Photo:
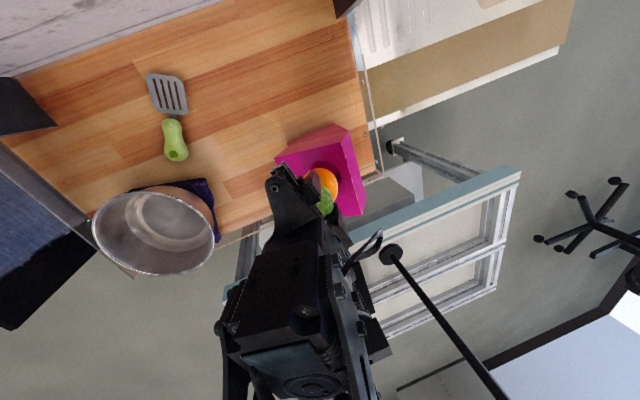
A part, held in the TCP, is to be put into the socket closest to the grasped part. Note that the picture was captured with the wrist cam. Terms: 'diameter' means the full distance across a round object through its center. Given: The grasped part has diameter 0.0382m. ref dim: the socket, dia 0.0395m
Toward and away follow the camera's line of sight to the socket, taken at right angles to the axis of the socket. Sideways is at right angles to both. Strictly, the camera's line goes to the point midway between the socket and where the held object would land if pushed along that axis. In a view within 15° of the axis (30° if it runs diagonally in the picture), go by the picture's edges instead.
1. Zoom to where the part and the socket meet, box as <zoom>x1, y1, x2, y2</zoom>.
<zoom>270, 130, 370, 230</zoom>
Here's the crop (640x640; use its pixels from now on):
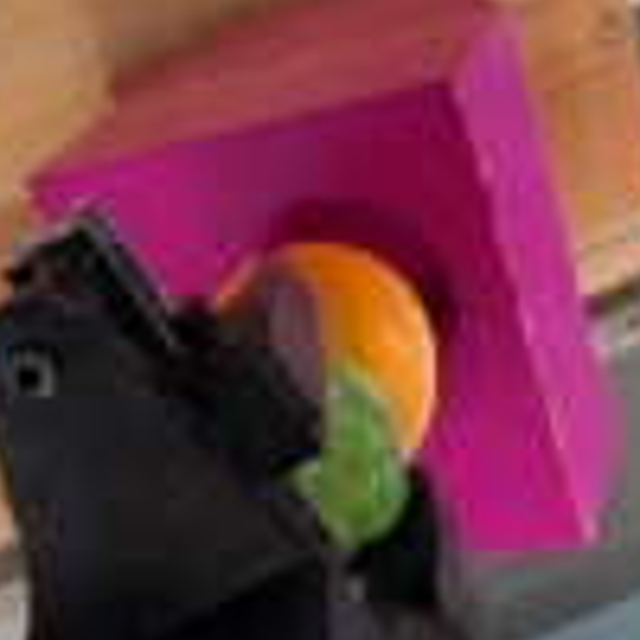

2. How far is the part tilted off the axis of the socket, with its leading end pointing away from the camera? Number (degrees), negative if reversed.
12

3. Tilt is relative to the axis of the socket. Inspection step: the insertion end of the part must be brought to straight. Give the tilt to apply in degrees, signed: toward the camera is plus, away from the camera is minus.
12°

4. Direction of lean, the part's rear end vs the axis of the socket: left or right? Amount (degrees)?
Right, 11°

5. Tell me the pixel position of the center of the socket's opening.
(348,302)

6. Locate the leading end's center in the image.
(319,346)

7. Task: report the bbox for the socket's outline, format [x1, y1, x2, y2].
[242, 197, 457, 398]

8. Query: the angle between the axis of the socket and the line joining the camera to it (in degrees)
33°

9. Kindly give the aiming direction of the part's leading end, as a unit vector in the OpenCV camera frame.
[0.05, -0.50, 0.86]

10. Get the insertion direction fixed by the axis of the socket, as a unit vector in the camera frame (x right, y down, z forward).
[0.30, -0.56, 0.77]

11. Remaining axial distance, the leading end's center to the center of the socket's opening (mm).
15.0 mm

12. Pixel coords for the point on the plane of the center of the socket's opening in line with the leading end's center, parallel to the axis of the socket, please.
(345,303)
